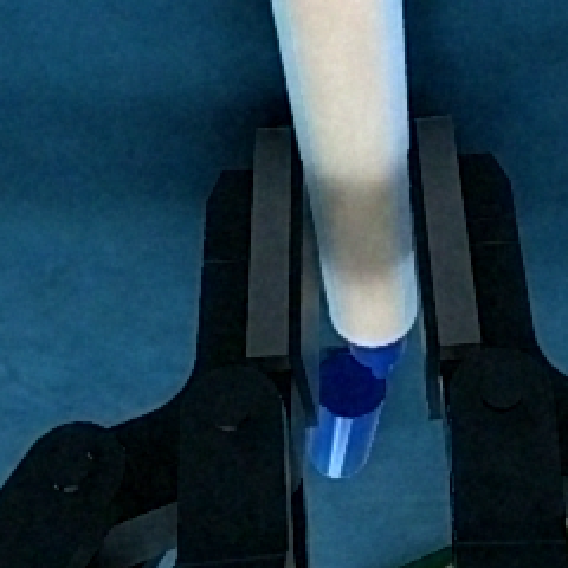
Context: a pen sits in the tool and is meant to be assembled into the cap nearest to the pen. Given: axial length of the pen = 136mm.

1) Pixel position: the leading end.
(380, 368)
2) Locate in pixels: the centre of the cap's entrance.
(349, 384)
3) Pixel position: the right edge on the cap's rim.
(383, 390)
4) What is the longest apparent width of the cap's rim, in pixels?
69
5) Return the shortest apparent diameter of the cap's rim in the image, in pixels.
61
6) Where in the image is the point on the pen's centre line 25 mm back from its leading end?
(372, 300)
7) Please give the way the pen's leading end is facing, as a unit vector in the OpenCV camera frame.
[0.05, 0.55, 0.83]
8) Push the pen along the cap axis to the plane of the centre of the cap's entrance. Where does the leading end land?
(377, 384)
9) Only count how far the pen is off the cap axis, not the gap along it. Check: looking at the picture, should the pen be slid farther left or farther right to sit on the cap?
Farther left
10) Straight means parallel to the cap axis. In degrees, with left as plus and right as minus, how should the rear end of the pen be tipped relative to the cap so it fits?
-9°
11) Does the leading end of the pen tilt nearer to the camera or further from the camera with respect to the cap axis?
further
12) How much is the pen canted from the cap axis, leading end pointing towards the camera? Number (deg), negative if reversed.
-3
